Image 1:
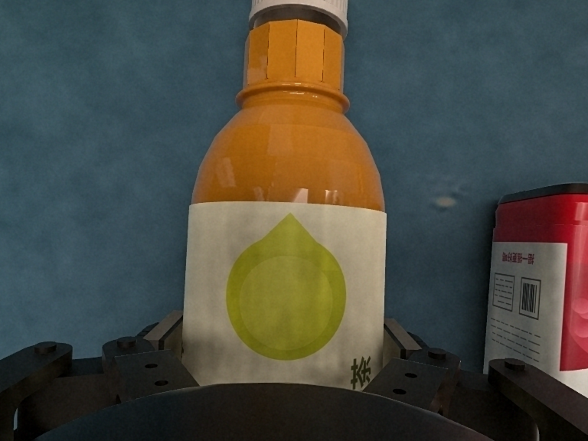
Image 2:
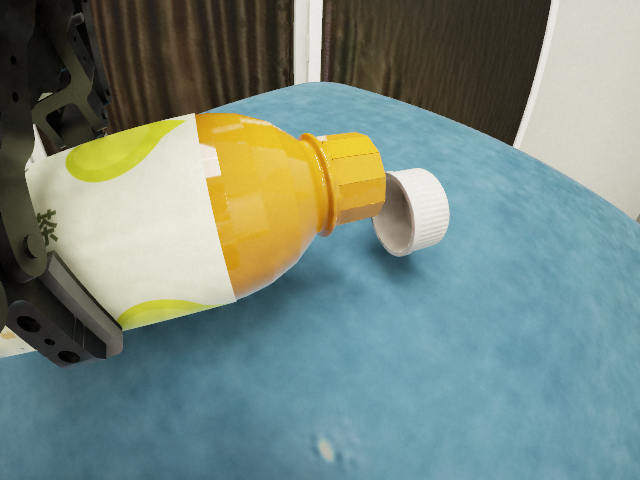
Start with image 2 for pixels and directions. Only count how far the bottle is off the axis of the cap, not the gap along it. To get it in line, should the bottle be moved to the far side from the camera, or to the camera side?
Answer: To the far side from the camera, 16 mm.
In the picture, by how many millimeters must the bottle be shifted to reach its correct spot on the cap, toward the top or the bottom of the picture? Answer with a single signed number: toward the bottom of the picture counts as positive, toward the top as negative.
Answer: +19 mm
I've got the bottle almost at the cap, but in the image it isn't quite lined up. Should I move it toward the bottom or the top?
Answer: bottom
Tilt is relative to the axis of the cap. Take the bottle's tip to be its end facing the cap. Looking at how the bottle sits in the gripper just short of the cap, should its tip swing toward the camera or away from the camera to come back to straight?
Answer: Its tip should swing 2° toward the camera.
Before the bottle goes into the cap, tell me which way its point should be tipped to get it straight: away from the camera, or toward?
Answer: Toward
